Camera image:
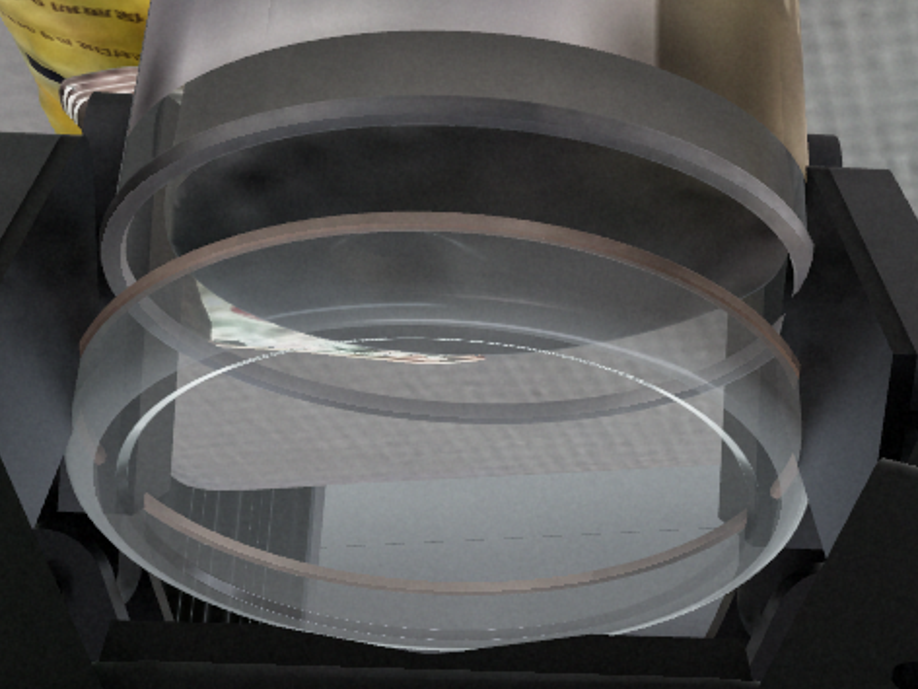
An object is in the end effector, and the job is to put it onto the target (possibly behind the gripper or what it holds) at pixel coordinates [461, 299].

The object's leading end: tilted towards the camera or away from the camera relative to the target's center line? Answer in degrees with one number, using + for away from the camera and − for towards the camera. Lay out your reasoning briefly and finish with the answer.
If it were straight, the object would be seen about 69° from end-on
It's seen about 60° from end-on
Its back end leans 69 - 60 = 9° towards the camera, so its leading end points away from the camera
Final answer: 9
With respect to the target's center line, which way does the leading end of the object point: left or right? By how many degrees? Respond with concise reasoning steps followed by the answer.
Leading end at [443, 426]
10 mm back along its center line: [437, 531]
If it were straight, that would be at [437, 538]
The difference has a component of 0.8 px left
At about 12.04 px/mm, that's 0.8 / 12.04 = 0.1 mm
Its back end leans asin(0.1 / 10) = 1° that way, so its leading end points right
Final answer: Right, 1°
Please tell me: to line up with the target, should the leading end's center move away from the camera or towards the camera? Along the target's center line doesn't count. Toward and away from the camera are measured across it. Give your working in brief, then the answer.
Leading end at [443, 426], target at [461, 299]
Gap along the axis ≈ 7.1 mm
Pushed straight on, it lands at [446, 350]
Its miss has a component of 51.0 px away from the camera
Scale that way ≈ 4.83 px/mm
Offset = 51.0 / 4.83 = 10.6 mm
Final answer: Towards
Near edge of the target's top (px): [471, 116]
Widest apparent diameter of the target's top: 722 px
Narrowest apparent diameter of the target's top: 311 px
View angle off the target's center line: 65°
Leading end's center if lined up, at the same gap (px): [458, 379]
